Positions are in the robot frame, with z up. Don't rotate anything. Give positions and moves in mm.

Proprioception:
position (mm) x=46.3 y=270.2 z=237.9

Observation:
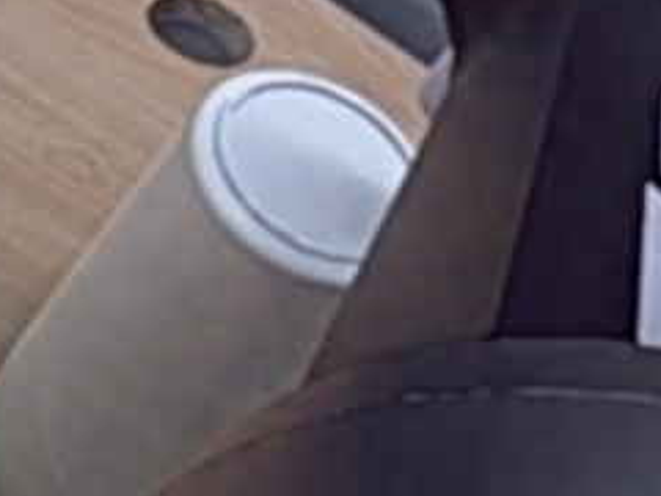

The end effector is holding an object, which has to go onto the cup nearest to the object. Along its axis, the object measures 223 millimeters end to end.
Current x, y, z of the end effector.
x=46.3 y=270.2 z=237.9

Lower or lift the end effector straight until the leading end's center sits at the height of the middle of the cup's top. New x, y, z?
x=46.3 y=270.2 z=206.1
